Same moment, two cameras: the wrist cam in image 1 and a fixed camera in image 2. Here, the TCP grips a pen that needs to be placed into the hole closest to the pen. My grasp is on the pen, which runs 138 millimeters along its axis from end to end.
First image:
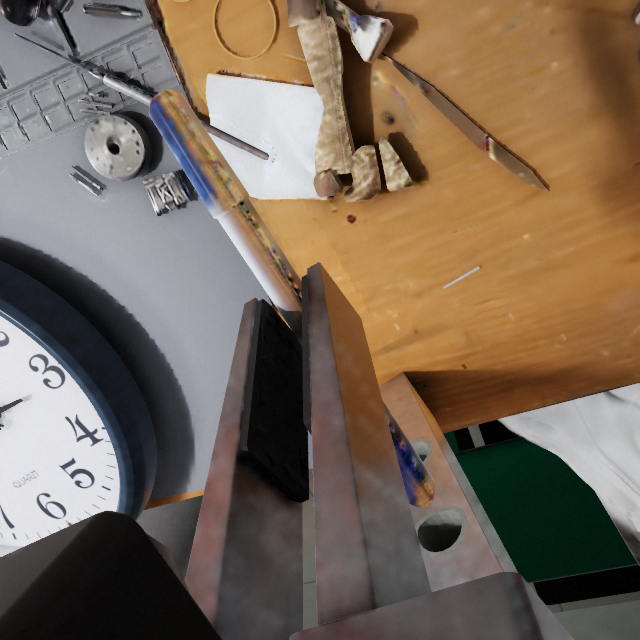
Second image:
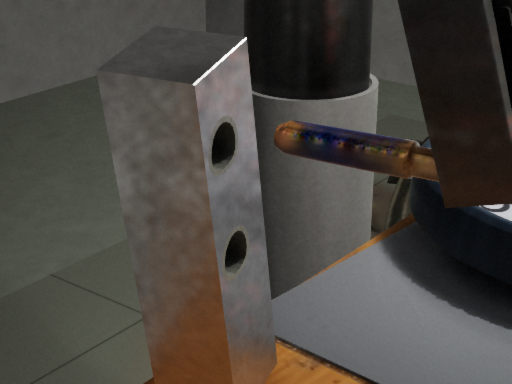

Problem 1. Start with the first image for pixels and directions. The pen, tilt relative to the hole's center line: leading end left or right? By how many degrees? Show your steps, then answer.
Leading end at (423, 498)
50 mm back along its center line: (344, 378)
If it were straight, that would be at (337, 383)
The difference has a component of 8.8 px right
At about 3.41 px/mm, that's 8.8 / 3.41 = 2.6 mm
Its rear end leans asin(2.6 / 50) = 3° that way, so its leading end points left
Final answer: 3 degrees left
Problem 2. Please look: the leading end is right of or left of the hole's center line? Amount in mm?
2.2 mm right
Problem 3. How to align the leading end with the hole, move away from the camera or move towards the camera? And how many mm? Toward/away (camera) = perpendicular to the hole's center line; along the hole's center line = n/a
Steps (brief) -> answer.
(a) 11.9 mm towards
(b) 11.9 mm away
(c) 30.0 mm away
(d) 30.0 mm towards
The first image: leading end at (423, 498), hole at (439, 529)
The second image: leading end at (279, 136), hole at (223, 147)
Let g be the gap along the axis, d the offset away from the first image's camera, and s the offset to the right in the first image
s ≈ 2.2 mm
In the first image it looks 9.9 mm out along the axis: 0.74 g + 0.68 d - 0.01 s = 9.9
In the second image it looks -6.8 mm across the axis (down is positive): 0.7 d + 0.71 s = -6.8
Solving: g = 24.4 mm, d = -11.9 mm
Final answer: b
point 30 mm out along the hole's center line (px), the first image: (395, 472)
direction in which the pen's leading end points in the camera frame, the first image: [0.52, 0.81, 0.28]
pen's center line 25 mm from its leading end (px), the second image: (348, 149)
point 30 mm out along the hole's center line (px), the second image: (302, 161)
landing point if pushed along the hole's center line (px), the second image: (214, 125)
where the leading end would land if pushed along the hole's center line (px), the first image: (460, 547)
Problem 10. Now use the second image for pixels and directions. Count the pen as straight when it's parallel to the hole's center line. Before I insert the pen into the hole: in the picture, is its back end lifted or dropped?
Dropped
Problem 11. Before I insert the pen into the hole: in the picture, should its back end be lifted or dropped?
Lifted
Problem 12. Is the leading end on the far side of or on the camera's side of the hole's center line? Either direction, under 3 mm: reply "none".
camera's side
